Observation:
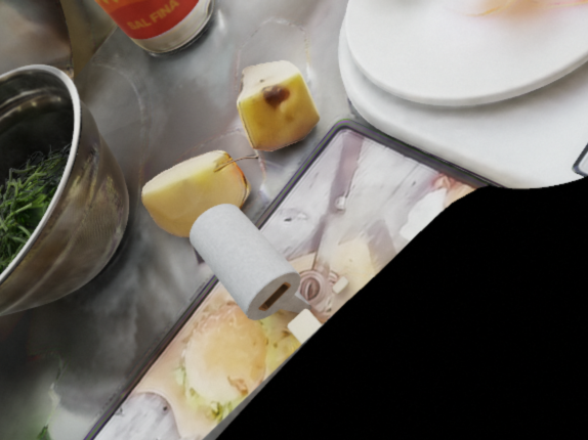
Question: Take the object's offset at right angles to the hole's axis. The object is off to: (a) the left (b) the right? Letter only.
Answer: b

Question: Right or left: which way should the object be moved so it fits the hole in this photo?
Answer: left
